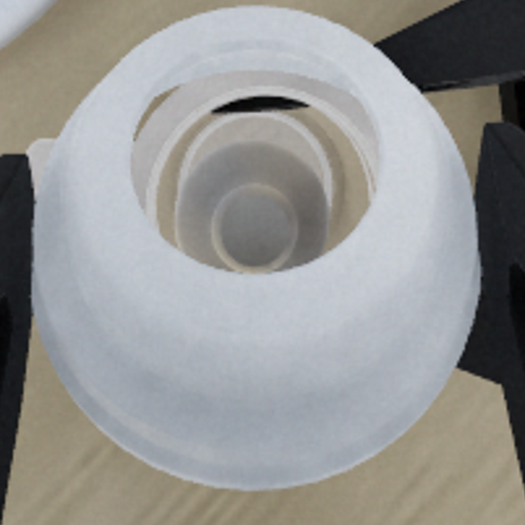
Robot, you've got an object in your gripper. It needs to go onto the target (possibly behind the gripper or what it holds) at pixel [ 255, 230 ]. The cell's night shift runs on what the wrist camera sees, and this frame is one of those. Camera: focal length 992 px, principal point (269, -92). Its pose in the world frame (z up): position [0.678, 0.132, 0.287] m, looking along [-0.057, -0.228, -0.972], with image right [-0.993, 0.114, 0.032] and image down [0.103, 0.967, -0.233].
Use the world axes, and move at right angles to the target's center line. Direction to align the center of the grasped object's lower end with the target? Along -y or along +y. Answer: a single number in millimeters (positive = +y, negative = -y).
+0.6

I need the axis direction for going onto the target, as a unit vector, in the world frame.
[0.00, 0.00, -1.00]

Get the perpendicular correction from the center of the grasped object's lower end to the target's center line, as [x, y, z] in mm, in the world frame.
[-0.4, 0.6, 0.0]

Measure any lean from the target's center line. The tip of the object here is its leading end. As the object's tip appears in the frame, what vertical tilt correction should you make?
Tip tilted up

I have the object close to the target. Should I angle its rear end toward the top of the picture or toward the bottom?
Bottom

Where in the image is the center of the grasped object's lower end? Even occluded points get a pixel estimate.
(255, 240)

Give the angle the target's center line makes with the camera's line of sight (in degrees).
5°

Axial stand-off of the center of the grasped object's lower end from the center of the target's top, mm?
Unclear when looking along the axis: about 15 to 30 mm. A look from the side would help.

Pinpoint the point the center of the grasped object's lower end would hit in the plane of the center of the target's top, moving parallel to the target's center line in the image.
(252, 226)

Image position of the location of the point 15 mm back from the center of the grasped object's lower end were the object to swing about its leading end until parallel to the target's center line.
(258, 254)
